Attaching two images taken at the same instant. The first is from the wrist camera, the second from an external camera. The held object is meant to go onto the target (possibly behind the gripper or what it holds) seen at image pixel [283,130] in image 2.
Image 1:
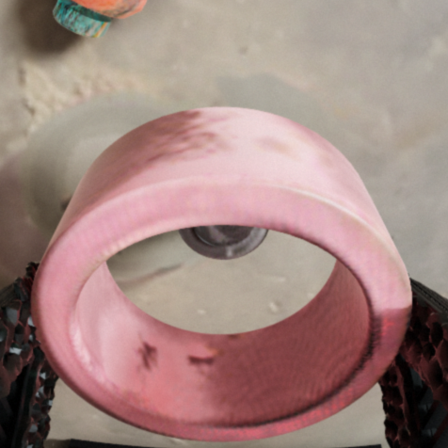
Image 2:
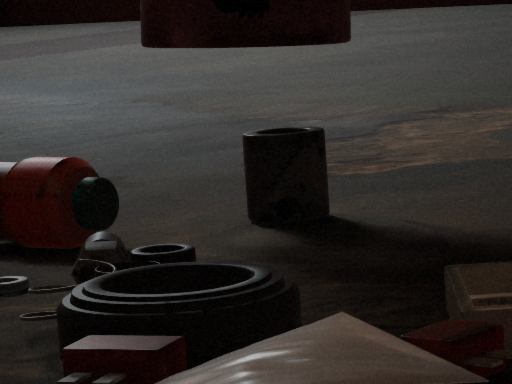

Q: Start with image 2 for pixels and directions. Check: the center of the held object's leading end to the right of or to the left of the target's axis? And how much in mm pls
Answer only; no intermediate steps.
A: 10.3 mm left
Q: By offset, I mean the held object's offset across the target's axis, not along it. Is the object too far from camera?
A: Yes
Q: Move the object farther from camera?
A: No
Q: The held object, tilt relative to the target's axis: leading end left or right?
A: left
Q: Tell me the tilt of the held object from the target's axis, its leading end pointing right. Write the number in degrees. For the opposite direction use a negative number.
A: -3
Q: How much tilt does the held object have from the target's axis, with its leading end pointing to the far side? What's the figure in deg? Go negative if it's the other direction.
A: -1
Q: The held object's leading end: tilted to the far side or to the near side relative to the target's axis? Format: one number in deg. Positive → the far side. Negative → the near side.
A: -1
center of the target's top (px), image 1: (223,222)
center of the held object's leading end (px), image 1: (221,251)
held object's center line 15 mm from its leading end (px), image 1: (221,297)
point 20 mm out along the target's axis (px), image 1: (221,263)
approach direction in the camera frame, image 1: [0.05, -0.40, 0.91]
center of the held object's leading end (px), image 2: (246,44)
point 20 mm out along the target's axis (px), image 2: (279,71)
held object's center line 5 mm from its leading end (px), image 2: (245,29)
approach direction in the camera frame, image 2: [0.07, 0.99, 0.13]
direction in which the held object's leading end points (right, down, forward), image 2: [0.02, 0.99, 0.11]
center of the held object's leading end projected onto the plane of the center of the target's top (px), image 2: (252,132)
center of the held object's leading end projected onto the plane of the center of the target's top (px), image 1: (223,190)
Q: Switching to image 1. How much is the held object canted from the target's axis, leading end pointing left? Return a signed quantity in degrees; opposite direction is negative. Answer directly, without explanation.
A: 1
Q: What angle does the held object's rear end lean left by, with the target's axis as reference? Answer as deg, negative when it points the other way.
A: -1
